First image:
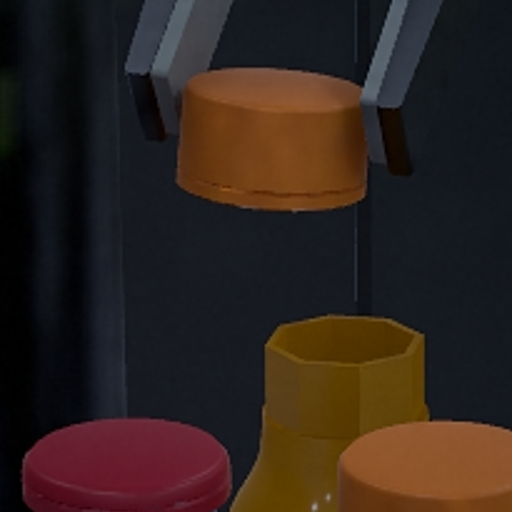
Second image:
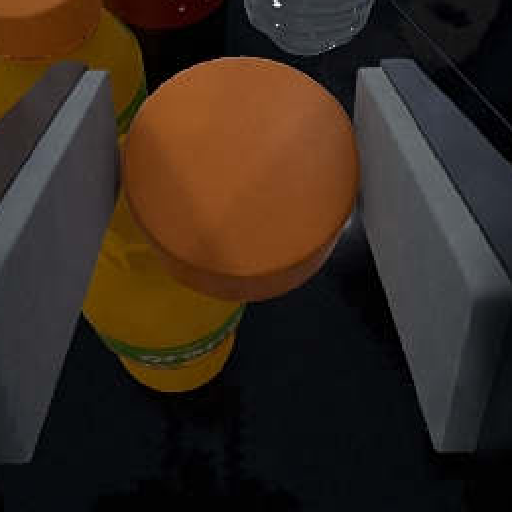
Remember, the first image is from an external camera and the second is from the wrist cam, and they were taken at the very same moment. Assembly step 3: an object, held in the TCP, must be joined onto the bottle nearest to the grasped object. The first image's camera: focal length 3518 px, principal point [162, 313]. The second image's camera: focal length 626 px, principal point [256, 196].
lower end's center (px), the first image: [270, 189]
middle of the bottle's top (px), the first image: [344, 340]
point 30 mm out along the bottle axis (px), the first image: [343, 168]
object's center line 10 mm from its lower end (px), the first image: [274, 131]
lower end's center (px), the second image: [241, 200]
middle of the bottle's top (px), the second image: [150, 189]
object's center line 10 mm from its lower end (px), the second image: [241, 178]
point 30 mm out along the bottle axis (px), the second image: [136, 109]
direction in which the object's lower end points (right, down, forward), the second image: [-0.02, 0.32, 0.95]
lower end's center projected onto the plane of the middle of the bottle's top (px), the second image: [234, 244]
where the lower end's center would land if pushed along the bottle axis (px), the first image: [272, 311]
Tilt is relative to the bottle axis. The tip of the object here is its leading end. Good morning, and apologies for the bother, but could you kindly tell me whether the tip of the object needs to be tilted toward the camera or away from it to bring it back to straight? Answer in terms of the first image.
Away
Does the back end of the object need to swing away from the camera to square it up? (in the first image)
No
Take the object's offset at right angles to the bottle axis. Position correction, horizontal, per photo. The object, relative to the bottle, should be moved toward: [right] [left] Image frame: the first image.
Right
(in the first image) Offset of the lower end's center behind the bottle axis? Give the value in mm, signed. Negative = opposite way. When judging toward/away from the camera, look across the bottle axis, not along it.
16
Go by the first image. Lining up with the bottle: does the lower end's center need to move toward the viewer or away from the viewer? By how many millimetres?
16 mm toward
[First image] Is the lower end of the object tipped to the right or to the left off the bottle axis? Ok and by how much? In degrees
5° left
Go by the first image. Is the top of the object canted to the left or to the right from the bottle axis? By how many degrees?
5° right
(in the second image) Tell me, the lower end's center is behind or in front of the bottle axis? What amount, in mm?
12 mm in front
